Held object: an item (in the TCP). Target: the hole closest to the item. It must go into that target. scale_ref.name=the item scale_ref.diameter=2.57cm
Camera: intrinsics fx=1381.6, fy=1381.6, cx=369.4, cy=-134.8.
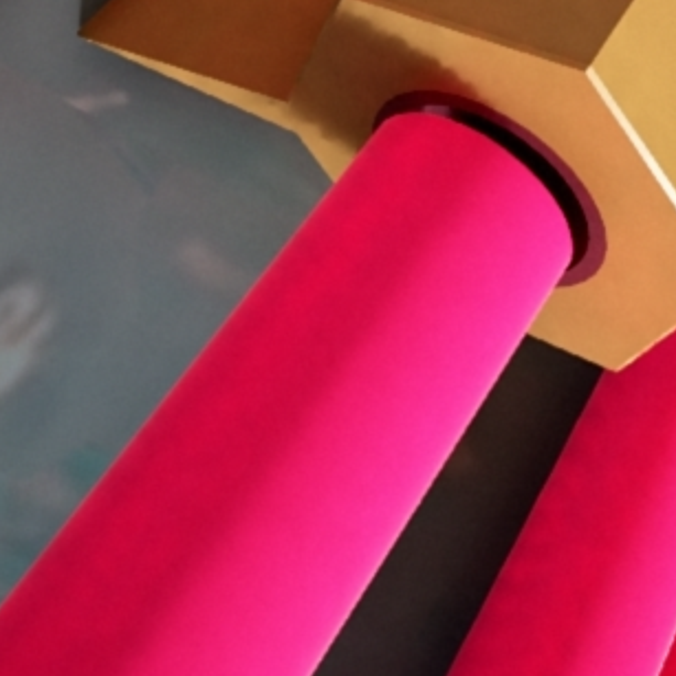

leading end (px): (472, 194)
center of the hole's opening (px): (484, 191)
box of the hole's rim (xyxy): [387, 105, 588, 273]
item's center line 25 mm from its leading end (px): (346, 373)
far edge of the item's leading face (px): (443, 237)
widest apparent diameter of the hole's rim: 233 px
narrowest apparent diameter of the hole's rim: 120 px
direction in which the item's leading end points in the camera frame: [0.56, -0.59, 0.58]
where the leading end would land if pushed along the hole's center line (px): (491, 167)
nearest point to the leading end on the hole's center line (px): (466, 219)
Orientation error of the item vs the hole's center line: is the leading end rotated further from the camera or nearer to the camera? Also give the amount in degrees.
nearer, 3.1 degrees
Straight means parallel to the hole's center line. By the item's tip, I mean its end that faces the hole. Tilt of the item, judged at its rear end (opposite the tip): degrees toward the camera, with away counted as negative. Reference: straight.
-3.1°
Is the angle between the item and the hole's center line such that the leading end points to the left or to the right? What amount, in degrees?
right, 0.8 degrees
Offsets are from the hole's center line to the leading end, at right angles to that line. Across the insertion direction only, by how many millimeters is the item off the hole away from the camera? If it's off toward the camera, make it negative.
-5 mm
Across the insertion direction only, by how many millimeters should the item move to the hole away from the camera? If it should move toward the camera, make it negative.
+5 mm
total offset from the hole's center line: 5 mm
